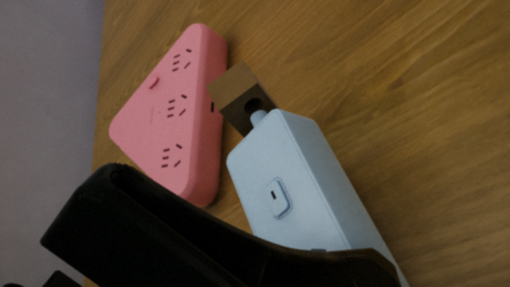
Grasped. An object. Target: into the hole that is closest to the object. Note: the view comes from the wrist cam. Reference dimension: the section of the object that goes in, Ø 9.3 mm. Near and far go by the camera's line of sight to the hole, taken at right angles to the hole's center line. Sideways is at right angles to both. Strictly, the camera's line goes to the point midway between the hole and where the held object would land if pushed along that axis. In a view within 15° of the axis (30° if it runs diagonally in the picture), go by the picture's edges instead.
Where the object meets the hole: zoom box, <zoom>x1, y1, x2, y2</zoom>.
<zoom>210, 80, 310, 180</zoom>
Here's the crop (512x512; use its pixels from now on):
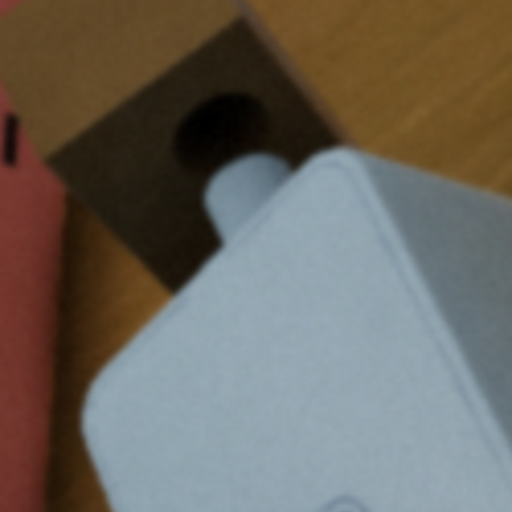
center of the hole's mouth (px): (222, 135)
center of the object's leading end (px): (245, 182)
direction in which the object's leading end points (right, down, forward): [-0.35, -0.77, 0.53]
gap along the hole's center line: 3 mm
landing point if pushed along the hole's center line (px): (235, 164)
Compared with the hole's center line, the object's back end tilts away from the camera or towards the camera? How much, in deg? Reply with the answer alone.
away, 11°
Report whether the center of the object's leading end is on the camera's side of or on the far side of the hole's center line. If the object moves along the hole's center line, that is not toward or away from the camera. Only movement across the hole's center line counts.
far side
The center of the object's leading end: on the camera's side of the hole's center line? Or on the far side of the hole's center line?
far side
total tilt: 11°
